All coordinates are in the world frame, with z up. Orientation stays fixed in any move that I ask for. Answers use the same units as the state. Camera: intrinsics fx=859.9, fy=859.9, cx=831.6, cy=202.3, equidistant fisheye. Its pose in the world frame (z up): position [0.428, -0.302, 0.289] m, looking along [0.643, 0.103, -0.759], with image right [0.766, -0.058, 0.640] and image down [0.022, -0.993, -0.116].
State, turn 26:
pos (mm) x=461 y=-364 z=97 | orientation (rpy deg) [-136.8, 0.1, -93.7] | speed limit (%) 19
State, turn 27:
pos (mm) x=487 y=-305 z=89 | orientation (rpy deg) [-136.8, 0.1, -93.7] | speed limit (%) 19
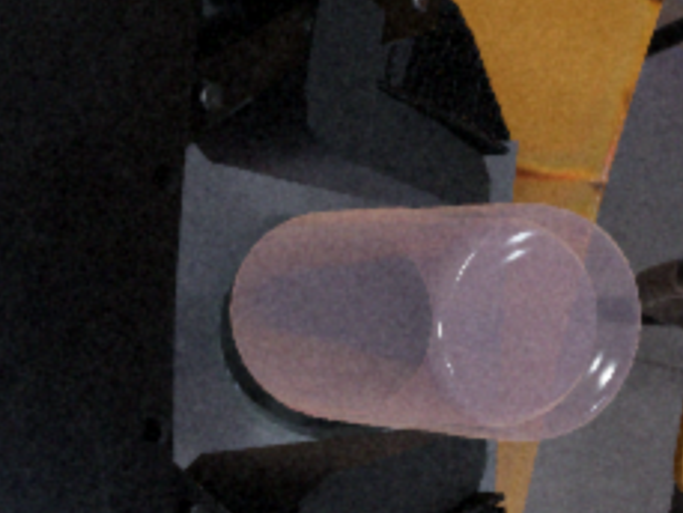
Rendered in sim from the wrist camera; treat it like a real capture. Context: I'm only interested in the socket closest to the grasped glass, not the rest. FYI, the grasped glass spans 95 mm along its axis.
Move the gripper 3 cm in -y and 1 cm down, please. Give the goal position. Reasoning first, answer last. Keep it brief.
Now at x=487 y=-305 z=89
Move by x=0 y=-30 z=-10
x: 487 + 0 = 487
y: -305 - 30 = -335
z: 89 - 10 = 79
Final answer: x=487 y=-335 z=79

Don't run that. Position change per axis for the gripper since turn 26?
x=26 y=59 z=-8

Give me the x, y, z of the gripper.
x=487 y=-305 z=89

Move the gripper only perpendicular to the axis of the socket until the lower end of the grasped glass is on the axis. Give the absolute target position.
x=487 y=-311 z=89
